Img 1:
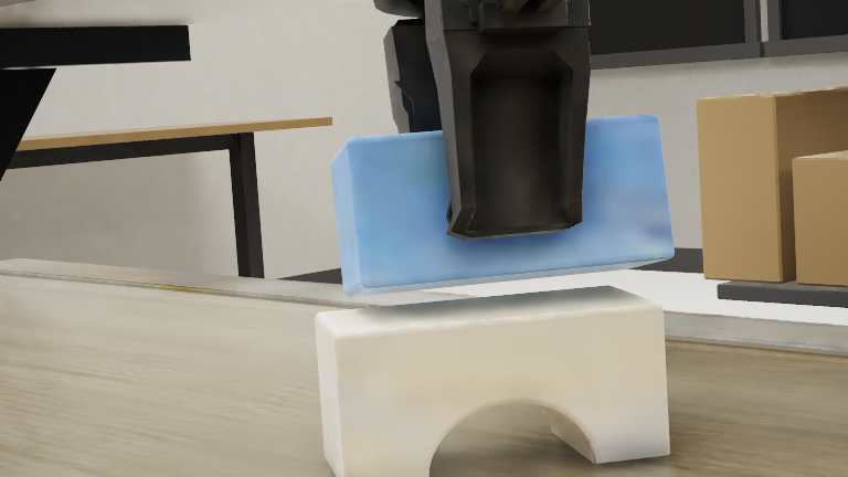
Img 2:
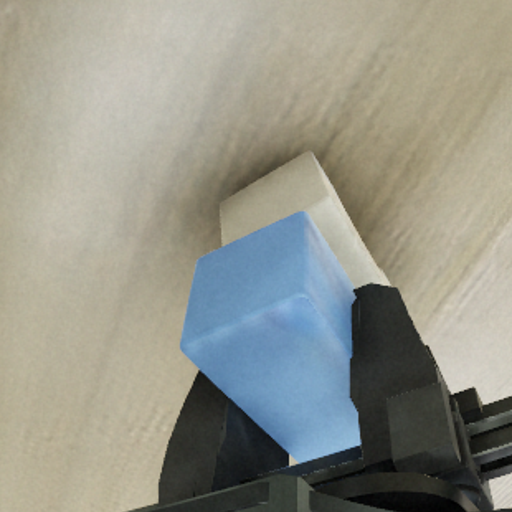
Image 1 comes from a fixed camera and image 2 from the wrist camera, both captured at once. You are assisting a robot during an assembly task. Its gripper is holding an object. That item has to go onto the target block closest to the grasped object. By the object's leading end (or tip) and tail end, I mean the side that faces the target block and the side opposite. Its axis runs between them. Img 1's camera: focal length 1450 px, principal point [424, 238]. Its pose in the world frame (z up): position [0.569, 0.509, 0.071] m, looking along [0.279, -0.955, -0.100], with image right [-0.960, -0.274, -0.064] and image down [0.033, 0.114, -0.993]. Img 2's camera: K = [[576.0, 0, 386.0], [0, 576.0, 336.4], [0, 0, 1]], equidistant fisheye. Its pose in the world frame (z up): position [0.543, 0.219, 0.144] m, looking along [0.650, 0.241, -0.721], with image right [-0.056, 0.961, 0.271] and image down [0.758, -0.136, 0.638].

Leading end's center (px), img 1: [505, 278]
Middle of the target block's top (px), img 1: [484, 307]
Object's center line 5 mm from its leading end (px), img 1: [502, 253]
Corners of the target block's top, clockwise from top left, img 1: [314, 311], [612, 283], [665, 302], [334, 334]
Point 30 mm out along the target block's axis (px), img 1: [474, 150]
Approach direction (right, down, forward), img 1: [0.06, 0.99, 0.10]
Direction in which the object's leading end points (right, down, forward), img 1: [0.11, 0.99, -0.08]
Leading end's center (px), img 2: [311, 319]
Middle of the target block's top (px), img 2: [336, 314]
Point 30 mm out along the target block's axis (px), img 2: [364, 396]
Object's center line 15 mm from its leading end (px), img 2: [313, 365]
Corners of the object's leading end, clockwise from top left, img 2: [194, 257], [305, 205], [409, 370], [317, 402]
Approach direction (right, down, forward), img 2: [-0.27, -0.64, 0.72]
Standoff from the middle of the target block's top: 4 mm
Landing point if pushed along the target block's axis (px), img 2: [308, 309]
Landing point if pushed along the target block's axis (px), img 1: [507, 301]

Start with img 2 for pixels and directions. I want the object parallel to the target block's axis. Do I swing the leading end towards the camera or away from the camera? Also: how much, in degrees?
3° away

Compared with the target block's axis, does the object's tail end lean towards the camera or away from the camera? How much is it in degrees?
3° away

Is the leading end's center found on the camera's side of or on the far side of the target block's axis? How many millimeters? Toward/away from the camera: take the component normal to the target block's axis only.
4 mm to the camera's side

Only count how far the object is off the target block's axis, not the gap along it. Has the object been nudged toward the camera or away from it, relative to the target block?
Toward it

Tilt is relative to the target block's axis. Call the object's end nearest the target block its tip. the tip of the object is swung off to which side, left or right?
right

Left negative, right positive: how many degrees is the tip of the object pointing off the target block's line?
10°

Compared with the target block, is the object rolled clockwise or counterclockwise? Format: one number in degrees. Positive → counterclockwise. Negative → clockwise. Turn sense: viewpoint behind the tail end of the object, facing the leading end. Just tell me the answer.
0

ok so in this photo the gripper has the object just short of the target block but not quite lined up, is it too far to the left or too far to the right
too far to the left

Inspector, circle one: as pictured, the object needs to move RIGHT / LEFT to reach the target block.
Right

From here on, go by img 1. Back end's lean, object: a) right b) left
b

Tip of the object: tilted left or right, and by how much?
Right by 3°
